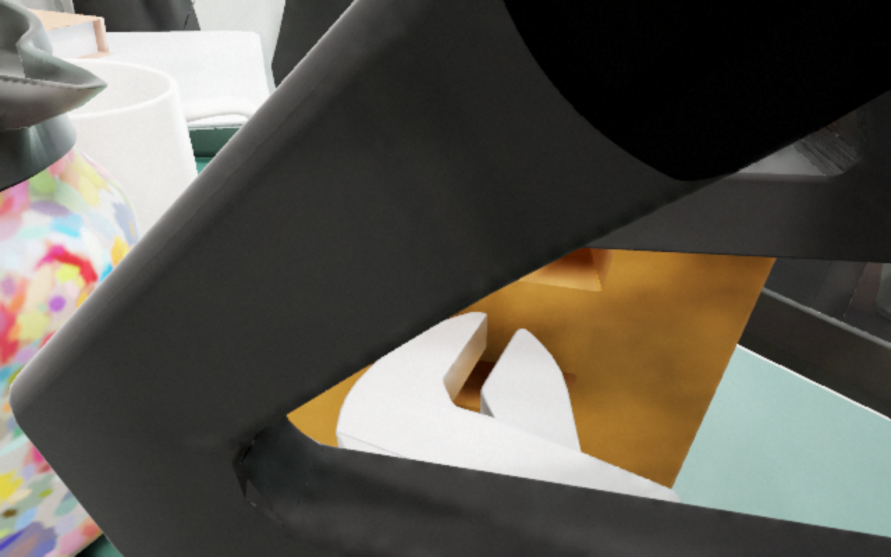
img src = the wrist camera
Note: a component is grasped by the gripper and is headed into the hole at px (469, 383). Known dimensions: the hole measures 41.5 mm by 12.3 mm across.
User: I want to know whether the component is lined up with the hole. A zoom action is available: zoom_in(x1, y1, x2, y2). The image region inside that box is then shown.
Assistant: zoom_in(230, 77, 710, 557)
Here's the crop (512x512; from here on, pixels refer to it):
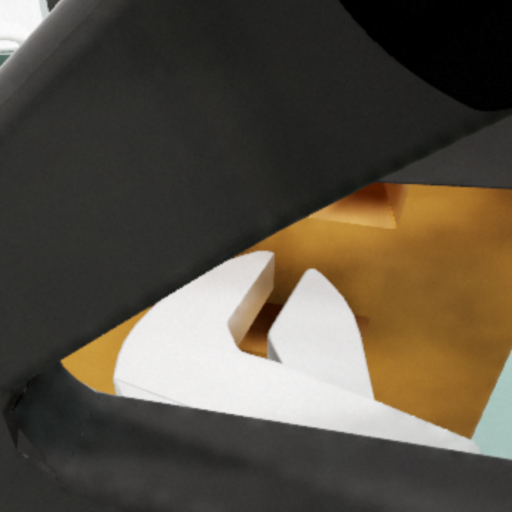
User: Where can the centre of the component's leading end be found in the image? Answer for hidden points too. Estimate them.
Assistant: [256, 268]
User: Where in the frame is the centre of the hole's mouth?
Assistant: [255, 326]
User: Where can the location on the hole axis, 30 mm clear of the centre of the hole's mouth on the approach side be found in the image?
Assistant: [251, 453]
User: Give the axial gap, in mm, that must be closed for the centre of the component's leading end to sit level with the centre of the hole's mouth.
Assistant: 2 mm
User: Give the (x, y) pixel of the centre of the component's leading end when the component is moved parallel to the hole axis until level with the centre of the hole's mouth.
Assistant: [257, 260]
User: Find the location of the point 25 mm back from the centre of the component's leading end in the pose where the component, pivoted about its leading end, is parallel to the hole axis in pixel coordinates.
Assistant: [253, 367]
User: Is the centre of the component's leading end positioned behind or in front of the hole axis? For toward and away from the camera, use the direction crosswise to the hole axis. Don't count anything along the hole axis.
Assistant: in front
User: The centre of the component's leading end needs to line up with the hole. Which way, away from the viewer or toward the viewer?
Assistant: away
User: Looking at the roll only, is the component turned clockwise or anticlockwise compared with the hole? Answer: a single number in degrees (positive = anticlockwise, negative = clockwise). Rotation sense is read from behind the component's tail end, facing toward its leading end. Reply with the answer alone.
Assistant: 8
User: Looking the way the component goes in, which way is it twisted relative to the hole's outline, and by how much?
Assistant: Counterclockwise, 8°
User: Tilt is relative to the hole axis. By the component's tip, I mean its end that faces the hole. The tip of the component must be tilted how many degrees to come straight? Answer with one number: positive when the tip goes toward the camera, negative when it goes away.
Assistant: -13°
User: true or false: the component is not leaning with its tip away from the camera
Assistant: true
